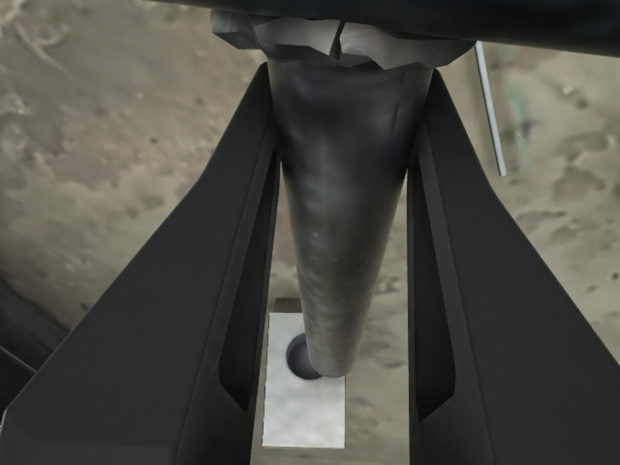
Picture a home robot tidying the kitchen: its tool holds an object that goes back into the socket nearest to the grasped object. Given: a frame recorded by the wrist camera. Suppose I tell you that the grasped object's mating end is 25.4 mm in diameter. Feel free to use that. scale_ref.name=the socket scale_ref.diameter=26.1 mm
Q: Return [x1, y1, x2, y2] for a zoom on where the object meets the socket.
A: [260, 250, 430, 420]
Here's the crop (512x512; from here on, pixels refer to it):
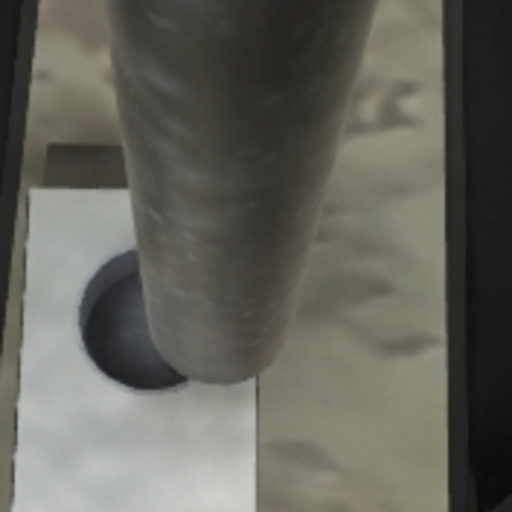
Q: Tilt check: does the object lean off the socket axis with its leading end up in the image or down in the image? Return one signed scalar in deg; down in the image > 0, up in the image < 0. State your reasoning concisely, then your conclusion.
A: Leading end at (219, 312)
50 mm back along its center line: (225, 252)
If it were straight, that would be at (222, 246)
The difference has a component of 6.0 px down in the image
At about 6.57 px/mm, that's 6.0 / 6.57 = 0.9 mm
Its rear end leans asin(0.9 / 50) = 1° that way, so its leading end points up in the image
So: -1
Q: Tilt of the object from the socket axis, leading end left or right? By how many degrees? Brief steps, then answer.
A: Leading end at (219, 312)
50 mm back along its center line: (225, 252)
If it were straight, that would be at (222, 246)
The difference has a component of 2.5 px right
At about 6.66 px/mm, that's 2.5 / 6.66 = 0.4 mm
Its rear end leans asin(0.4 / 50) = 0° that way
So: 0°
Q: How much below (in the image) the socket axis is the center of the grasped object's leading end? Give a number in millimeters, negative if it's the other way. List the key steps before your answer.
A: Leading end at (219, 312), socket at (150, 317)
Gap along the axis ≈ 13.8 mm
Pushed straight in, it lands at (218, 327)
Its miss has a component of 9.8 px down in the image
Scale that way ≈ 5.51 px/mm
Offset = 9.8 / 5.51 = 1.8 mm
So: 1.8
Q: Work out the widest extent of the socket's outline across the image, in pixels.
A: 144 px
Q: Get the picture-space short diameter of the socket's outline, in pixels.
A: 142 px
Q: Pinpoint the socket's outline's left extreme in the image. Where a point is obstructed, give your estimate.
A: (78, 317)
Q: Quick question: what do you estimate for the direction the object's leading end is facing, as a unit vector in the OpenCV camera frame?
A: [0.02, 0.36, 0.93]
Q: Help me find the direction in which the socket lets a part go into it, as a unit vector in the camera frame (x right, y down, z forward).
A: [0.02, 0.37, 0.93]
